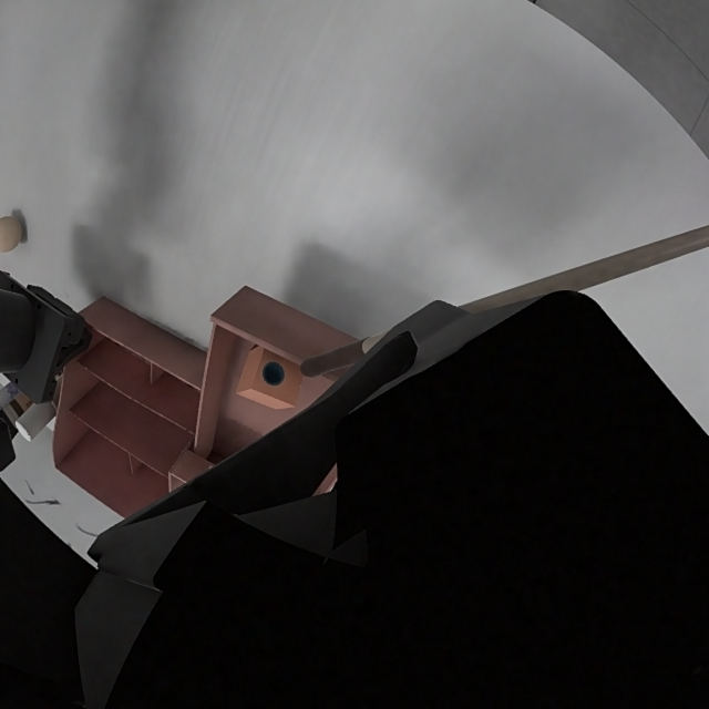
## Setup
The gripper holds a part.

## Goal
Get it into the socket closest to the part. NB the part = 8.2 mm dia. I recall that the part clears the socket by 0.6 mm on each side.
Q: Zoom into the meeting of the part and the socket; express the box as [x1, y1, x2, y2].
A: [250, 300, 390, 440]
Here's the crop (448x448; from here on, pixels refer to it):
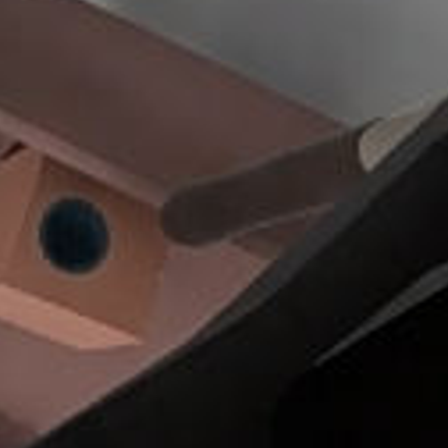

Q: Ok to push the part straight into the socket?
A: No. Swing the part's tail end 4.9° away from the viewer, pivoting on its leading end. Move the part 2.5 mm toward the top of the picture and 2.8 mm toward the viewer. Then slide it straight in.
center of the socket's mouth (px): [74, 236]
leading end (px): [183, 220]
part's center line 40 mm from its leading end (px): [354, 163]
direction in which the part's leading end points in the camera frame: [-0.53, 0.17, 0.83]
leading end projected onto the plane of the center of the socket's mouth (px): [95, 247]
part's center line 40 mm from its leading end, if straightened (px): [382, 158]
